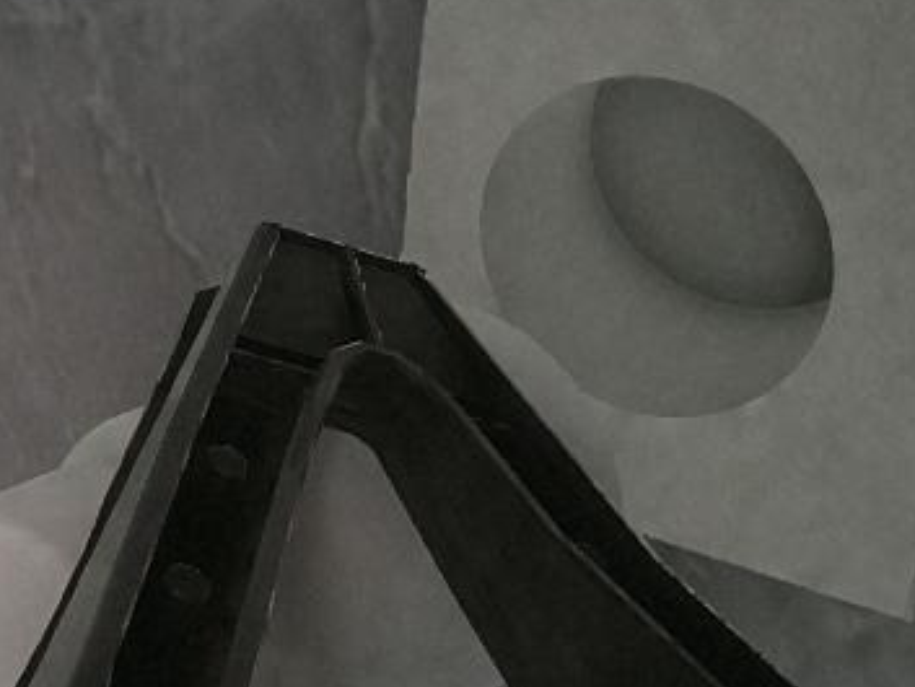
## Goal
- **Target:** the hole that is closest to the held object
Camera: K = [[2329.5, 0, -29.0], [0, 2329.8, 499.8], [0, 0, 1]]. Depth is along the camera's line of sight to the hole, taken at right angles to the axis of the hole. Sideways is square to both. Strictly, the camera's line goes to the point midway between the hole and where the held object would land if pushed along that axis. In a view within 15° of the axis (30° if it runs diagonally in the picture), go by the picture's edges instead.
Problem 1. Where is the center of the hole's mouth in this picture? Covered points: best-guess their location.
(648, 251)
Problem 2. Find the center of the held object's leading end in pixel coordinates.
(471, 479)
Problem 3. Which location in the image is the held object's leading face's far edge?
(374, 575)
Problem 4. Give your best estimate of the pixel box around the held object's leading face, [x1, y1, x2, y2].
[327, 301, 631, 650]
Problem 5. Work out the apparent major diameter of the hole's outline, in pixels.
369
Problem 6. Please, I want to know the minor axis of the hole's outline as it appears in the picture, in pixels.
324
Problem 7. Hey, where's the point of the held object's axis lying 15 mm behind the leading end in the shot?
(352, 537)
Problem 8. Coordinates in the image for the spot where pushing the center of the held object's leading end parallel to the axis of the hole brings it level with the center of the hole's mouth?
(645, 303)
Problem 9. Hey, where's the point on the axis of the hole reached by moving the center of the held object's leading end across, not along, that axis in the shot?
(472, 423)
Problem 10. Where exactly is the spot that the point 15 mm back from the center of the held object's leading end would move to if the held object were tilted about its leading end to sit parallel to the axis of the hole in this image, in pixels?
(383, 567)
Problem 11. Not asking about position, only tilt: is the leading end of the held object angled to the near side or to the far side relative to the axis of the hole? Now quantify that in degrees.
1° to the near side
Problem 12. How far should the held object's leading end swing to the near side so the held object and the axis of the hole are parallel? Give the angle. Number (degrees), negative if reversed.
-1
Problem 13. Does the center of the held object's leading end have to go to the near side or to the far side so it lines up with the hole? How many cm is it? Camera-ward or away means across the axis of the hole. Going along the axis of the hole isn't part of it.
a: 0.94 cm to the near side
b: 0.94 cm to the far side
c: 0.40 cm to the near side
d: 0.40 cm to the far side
c
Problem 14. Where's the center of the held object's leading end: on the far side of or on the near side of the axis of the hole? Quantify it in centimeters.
0.40 cm to the far side
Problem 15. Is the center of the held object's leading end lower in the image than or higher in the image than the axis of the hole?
lower
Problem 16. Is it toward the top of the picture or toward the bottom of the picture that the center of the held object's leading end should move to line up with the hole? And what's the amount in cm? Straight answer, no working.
0.30 cm up
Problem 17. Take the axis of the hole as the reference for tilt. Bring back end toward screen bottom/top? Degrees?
Toward screen bottom, 12°
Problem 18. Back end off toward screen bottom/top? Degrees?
Toward screen top, 12°
